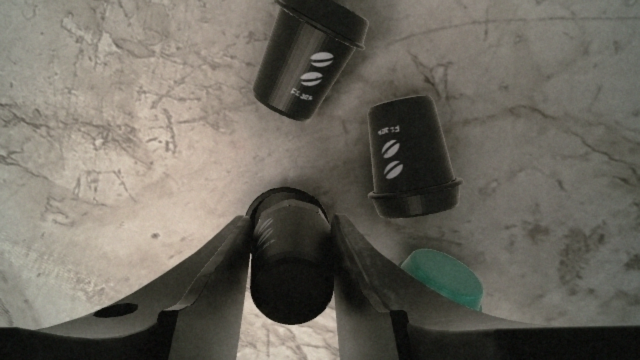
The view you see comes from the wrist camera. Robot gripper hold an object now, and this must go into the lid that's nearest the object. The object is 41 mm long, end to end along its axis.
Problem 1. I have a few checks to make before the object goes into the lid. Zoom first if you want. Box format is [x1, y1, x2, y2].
[200, 160, 380, 340]
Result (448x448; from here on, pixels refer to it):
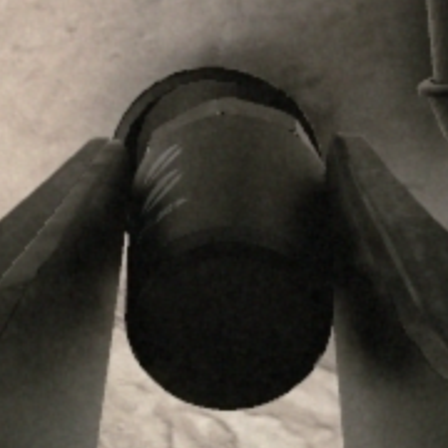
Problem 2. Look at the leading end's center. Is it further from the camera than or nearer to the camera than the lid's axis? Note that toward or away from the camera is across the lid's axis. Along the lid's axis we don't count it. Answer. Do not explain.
Nearer
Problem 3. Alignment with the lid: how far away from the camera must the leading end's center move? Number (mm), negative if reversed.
+2.6
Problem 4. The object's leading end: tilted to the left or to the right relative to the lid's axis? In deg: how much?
6.4° left
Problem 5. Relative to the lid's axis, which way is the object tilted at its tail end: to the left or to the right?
Right
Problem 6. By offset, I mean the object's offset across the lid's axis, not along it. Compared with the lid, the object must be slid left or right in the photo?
Left
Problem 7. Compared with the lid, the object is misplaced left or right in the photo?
Right
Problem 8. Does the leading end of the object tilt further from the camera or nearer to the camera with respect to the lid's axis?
Nearer
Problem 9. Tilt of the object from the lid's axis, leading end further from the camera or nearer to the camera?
Nearer
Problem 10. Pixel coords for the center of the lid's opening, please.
(215,173)
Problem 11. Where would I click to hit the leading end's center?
(231,185)
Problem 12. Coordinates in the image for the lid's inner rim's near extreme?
(242,84)
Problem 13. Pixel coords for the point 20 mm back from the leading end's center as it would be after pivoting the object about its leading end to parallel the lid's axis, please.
(217,235)
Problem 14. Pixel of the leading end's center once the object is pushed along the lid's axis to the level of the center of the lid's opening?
(237,164)
